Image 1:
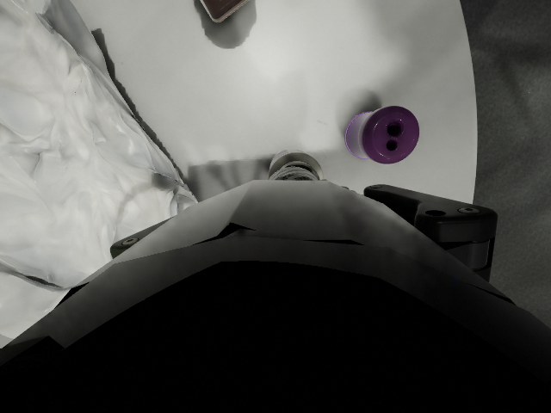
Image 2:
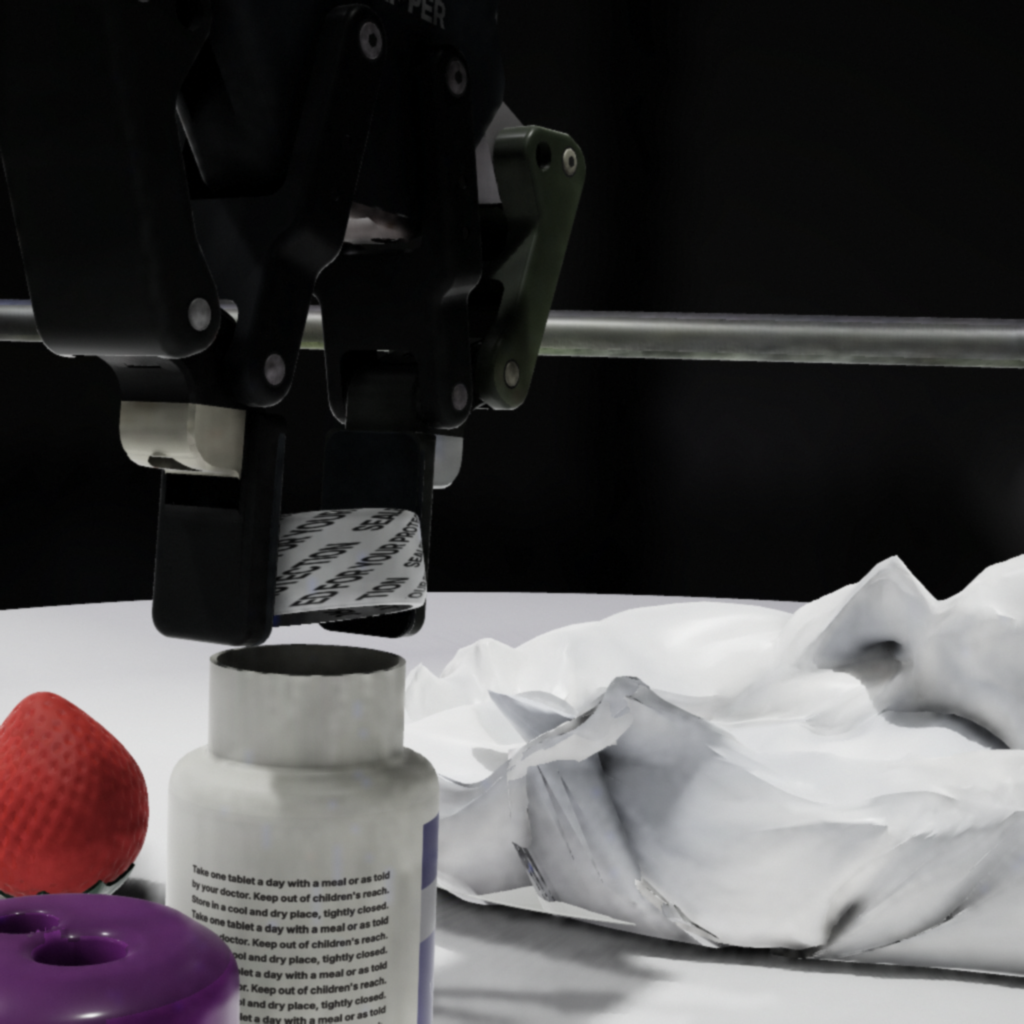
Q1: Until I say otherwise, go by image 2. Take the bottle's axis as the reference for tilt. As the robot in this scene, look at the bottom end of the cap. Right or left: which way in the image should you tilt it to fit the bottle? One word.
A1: left

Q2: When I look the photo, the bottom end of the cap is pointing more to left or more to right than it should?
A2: right

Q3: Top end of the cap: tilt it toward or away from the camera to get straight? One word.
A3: toward

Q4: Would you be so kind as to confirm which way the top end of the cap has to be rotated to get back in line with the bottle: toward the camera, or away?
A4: Toward

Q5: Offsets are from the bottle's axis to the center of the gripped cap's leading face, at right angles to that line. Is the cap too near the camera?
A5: No

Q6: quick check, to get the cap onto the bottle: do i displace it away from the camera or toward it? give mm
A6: toward the camera, 5.2 mm

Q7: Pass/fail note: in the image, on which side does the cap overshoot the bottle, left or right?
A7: Right
